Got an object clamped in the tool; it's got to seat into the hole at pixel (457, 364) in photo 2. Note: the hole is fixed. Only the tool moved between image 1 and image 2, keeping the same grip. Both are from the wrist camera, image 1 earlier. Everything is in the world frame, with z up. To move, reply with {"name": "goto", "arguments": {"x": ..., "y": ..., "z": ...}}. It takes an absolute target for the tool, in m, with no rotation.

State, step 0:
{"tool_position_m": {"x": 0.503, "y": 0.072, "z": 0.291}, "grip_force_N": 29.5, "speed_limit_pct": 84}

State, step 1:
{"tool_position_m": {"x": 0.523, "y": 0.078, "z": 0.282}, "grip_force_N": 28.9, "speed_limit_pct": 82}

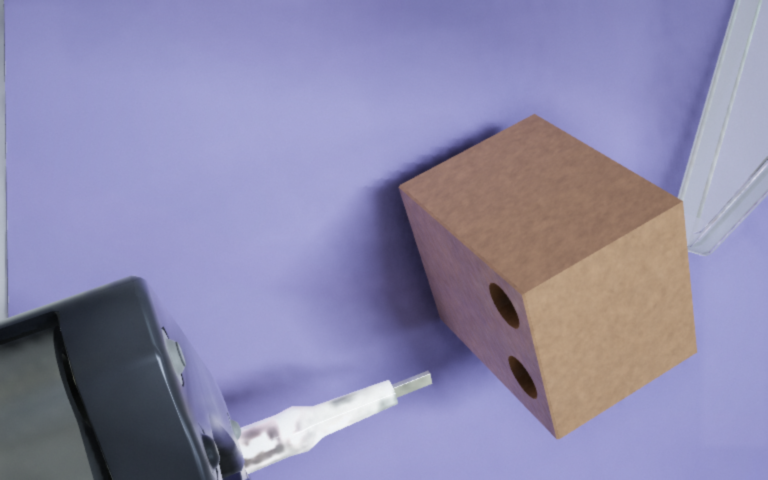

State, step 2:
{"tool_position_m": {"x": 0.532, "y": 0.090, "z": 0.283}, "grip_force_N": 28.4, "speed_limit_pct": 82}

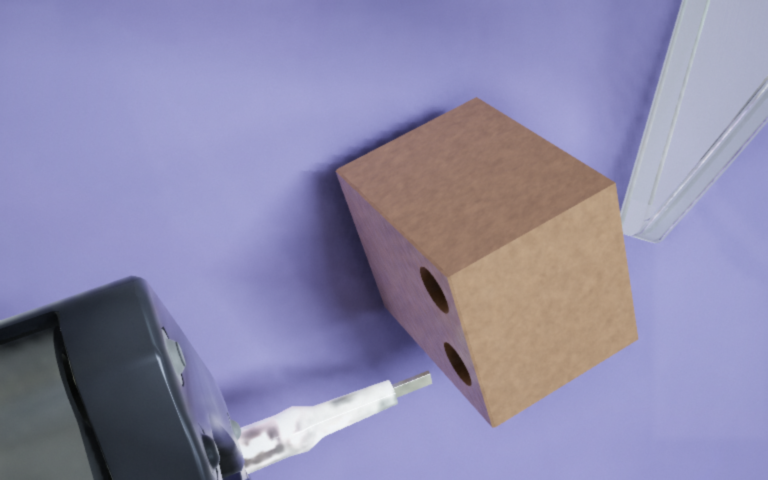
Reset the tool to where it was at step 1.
{"name": "goto", "arguments": {"x": 0.523, "y": 0.078, "z": 0.282}}
